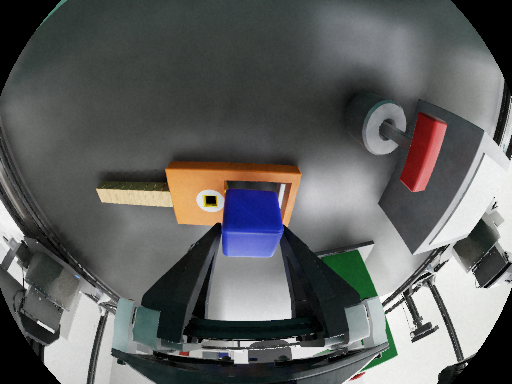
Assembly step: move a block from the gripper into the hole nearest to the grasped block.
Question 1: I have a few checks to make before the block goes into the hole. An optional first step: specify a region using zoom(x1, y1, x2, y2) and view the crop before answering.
zoom(190, 130, 360, 300)
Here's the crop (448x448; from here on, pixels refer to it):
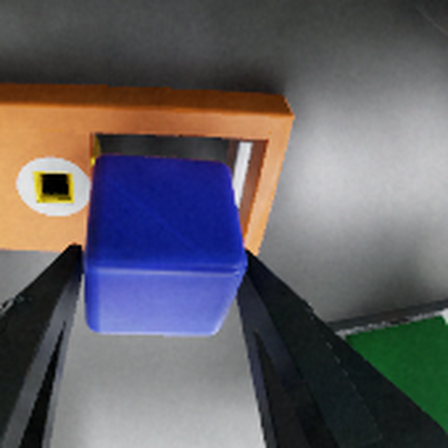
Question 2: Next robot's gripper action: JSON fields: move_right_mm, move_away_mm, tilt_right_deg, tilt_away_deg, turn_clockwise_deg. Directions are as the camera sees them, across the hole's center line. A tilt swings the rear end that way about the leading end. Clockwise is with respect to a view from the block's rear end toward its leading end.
{"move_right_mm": 5.8, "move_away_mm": 2.7, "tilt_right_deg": 0, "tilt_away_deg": -7, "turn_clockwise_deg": -3}
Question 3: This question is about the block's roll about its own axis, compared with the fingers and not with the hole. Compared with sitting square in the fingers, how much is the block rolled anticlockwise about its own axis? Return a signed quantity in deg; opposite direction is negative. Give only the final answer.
-3.0
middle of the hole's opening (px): (174, 192)
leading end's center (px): (156, 196)
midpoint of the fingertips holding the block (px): (156, 252)
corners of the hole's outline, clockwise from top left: (89, 132), (267, 139), (244, 240), (92, 237)
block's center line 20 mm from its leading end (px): (158, 246)
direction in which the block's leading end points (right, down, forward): [-0.05, -0.68, 0.73]
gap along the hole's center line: 5.0 mm
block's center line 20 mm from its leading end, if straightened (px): (158, 241)
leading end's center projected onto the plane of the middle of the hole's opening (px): (156, 187)
